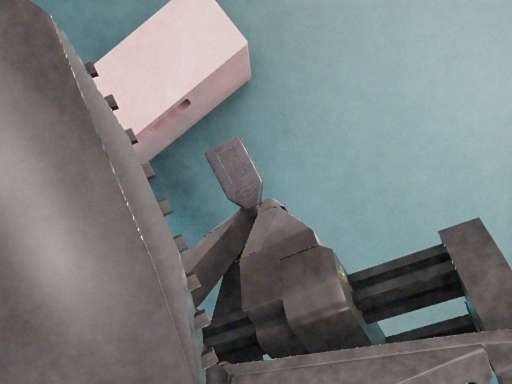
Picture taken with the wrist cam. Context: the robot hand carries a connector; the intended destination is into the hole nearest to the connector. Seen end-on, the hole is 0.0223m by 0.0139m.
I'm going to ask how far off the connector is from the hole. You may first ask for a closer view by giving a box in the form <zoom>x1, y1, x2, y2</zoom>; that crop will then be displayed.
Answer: <zoom>90, 0, 340, 250</zoom>
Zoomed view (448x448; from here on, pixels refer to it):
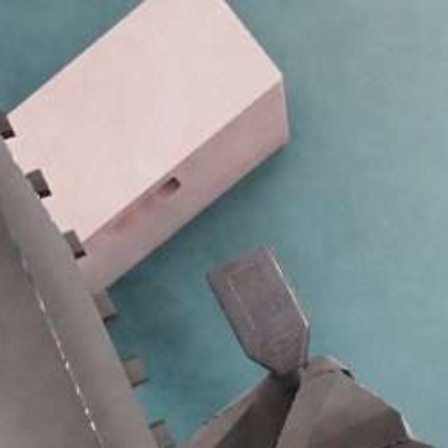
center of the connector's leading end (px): (236, 257)
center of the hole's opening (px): (142, 209)
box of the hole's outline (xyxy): [98, 175, 183, 241]
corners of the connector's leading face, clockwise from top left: (202, 273), (267, 239), (268, 243), (207, 274)
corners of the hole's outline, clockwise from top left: (98, 236), (173, 175), (183, 184), (114, 241)
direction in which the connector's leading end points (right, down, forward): [-0.46, -0.89, -0.04]
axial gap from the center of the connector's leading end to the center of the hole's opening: 22.5 mm
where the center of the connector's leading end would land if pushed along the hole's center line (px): (178, 185)
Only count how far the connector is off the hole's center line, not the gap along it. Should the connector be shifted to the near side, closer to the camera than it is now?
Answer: Yes
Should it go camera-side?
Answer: Yes.
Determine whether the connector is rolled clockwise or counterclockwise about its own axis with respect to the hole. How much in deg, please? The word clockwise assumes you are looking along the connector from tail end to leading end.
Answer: clockwise, 1.0°
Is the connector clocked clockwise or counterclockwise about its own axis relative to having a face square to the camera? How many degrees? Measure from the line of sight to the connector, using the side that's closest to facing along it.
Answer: counterclockwise, 2.2°
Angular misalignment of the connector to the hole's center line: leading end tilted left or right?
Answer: right
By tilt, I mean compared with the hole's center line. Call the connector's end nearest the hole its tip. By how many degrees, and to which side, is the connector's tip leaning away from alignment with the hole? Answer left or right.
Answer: 11.5 degrees, right
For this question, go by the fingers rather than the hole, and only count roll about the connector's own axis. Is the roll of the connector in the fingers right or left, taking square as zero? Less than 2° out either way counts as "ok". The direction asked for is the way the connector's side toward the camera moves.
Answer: right
